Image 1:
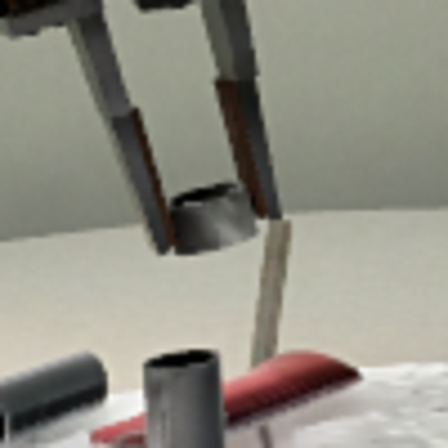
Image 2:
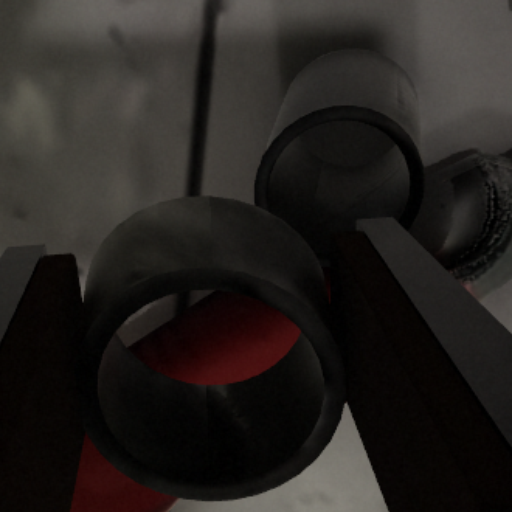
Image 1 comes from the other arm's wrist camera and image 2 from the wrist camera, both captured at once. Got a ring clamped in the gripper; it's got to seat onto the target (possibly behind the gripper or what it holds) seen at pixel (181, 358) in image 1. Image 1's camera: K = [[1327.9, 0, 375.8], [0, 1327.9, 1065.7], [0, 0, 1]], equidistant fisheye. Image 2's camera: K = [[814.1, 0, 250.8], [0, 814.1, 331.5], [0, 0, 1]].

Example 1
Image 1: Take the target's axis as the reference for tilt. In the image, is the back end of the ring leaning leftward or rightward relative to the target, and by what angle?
Leftward, 10.4°
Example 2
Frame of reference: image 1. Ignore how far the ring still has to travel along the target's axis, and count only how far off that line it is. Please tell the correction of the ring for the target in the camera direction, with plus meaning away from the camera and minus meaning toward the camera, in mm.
-2.1 mm
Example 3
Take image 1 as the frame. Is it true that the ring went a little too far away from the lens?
Yes
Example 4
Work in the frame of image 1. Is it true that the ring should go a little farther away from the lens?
No
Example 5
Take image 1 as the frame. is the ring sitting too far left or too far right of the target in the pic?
too far right
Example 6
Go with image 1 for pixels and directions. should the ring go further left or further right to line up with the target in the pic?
further left
